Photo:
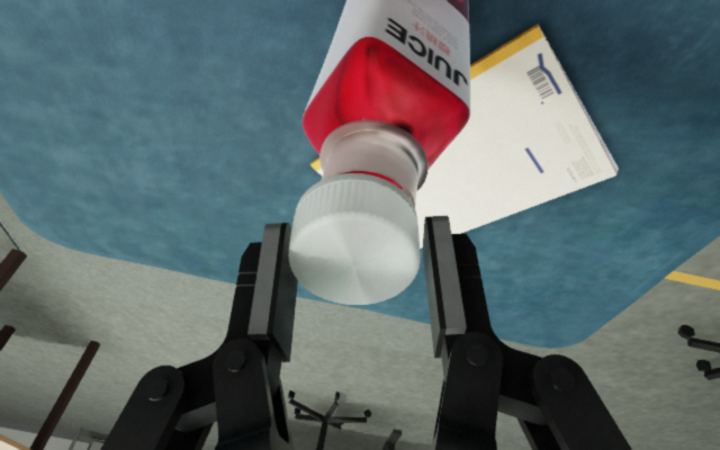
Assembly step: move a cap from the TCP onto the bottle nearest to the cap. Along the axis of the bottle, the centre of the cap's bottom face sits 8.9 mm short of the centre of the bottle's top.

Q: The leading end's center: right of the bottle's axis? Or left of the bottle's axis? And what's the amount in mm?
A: left, 2.1 mm
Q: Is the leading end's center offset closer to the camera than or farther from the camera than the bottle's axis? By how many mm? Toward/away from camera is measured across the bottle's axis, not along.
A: closer, 0.3 mm
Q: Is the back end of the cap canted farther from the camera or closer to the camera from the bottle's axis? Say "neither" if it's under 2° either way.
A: closer
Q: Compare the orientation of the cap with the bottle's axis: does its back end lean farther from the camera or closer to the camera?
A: closer
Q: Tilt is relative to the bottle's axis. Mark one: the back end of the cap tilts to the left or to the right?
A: right
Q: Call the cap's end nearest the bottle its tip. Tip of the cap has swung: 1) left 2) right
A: 1
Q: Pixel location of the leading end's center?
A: [356, 223]
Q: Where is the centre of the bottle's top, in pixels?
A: [365, 205]
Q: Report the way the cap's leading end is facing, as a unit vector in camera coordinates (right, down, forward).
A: [0.02, -0.66, 0.75]
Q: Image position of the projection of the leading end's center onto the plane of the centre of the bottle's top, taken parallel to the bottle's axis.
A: [360, 204]
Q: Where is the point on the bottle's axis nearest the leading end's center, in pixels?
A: [362, 225]
